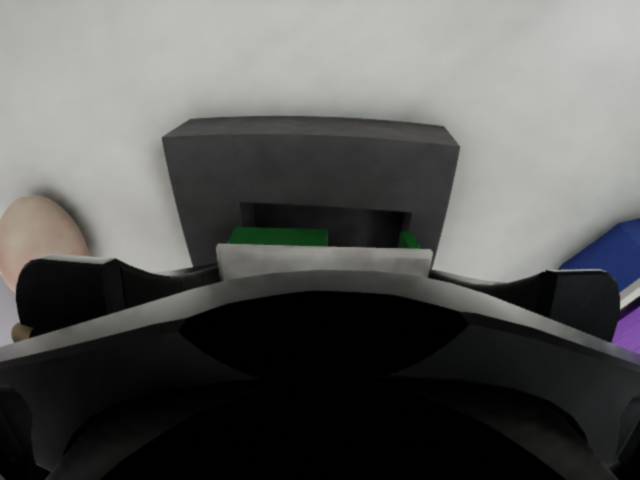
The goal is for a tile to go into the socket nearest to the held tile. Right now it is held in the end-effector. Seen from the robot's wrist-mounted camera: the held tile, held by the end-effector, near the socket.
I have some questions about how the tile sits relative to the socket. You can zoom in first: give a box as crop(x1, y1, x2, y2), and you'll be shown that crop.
crop(130, 90, 450, 410)
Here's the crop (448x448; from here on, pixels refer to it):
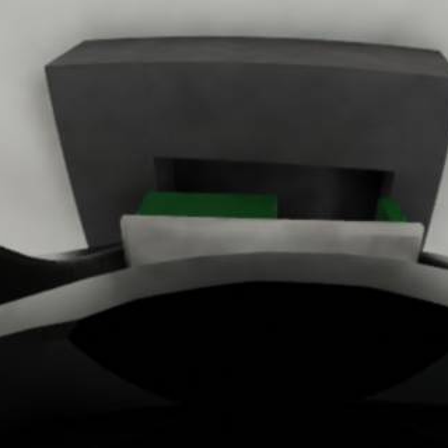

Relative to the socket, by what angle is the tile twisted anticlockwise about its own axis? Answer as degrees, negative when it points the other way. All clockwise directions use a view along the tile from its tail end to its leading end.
-0.9

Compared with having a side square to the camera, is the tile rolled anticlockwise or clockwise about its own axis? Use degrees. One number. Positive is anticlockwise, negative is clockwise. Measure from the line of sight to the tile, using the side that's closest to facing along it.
-2.2

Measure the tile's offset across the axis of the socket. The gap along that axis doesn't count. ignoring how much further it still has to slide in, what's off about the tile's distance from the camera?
it's too far

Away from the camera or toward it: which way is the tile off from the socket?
away

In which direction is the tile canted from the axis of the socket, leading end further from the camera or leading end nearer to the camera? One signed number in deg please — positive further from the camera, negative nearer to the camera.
10.9

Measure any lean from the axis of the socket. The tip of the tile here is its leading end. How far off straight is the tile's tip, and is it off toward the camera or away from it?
10.9°, away from the camera

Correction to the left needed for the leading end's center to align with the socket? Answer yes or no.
Yes

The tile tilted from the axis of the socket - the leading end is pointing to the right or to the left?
Left

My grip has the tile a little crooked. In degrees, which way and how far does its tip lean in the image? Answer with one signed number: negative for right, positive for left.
5.1°
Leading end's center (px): [268, 278]
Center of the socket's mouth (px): [270, 240]
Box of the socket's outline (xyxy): [153, 156, 395, 307]
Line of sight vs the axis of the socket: 39.9 degrees
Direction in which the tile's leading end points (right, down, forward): [0.00, -0.43, 0.90]
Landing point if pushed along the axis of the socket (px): [272, 251]
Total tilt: 12.0 degrees
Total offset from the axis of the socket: 4 mm
